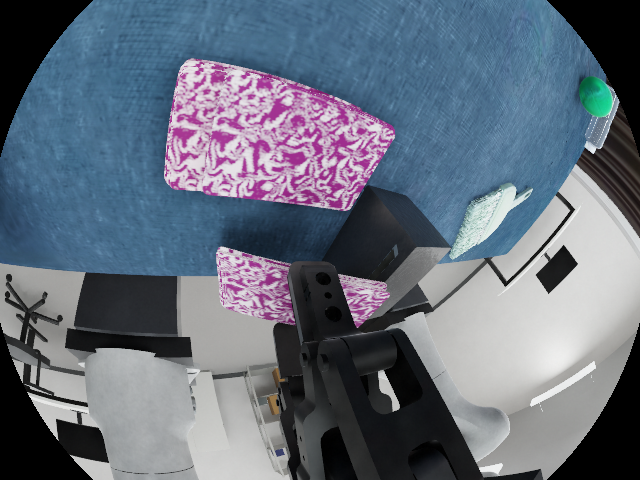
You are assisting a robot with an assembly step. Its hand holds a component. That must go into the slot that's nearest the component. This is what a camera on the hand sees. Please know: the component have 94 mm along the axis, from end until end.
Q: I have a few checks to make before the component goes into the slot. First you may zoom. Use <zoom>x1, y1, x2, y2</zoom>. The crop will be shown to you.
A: <zoom>110, 170, 410, 470</zoom>
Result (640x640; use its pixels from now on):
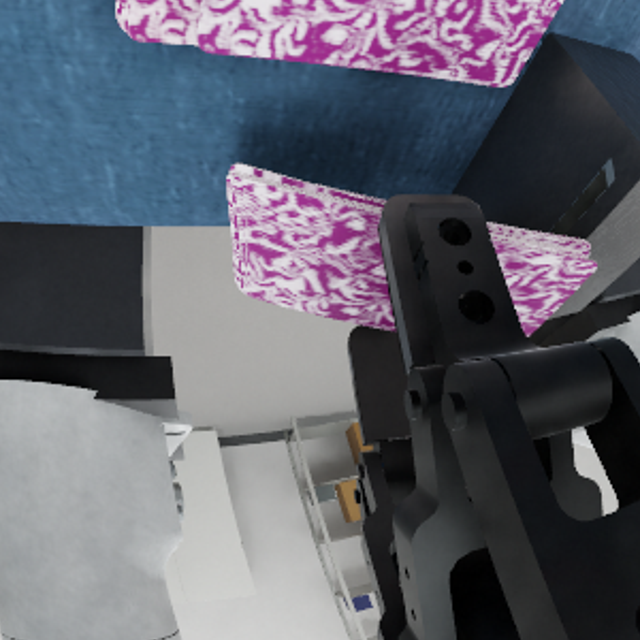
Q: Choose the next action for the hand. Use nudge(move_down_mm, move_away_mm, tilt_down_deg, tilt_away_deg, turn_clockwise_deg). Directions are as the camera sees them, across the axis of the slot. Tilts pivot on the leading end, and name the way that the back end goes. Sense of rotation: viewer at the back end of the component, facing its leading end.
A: nudge(-19.8, 1.6, 17, -18, 0)
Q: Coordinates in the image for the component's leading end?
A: [555, 308]
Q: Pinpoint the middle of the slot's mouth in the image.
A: [549, 241]
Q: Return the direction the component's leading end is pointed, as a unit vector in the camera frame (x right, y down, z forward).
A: [0.96, 0.23, 0.15]
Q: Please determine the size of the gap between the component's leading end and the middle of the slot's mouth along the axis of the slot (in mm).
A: 3.3 mm
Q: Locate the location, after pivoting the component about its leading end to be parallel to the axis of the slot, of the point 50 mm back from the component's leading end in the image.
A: [397, 337]
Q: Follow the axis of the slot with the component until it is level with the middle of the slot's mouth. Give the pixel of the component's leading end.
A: [563, 306]
